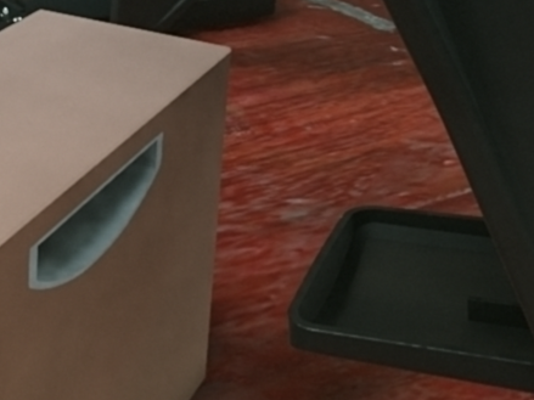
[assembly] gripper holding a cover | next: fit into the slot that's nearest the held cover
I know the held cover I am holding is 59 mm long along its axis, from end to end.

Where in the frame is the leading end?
x=316, y=282

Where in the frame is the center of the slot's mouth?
x=101, y=220

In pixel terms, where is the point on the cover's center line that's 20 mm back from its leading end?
x=474, y=305

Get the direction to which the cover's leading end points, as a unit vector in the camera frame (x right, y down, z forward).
[-0.90, -0.03, 0.44]

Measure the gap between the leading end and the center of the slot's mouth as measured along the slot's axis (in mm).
31.3 mm

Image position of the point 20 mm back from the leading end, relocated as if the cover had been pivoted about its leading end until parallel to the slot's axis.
x=472, y=326

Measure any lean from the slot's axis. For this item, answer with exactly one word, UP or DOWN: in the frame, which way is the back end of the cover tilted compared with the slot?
UP

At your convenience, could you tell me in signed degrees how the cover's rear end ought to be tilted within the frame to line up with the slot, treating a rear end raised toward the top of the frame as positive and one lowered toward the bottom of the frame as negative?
-7°

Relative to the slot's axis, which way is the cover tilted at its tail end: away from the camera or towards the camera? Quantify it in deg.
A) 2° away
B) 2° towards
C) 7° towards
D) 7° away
B

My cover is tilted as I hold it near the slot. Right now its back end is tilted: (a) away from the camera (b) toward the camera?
b
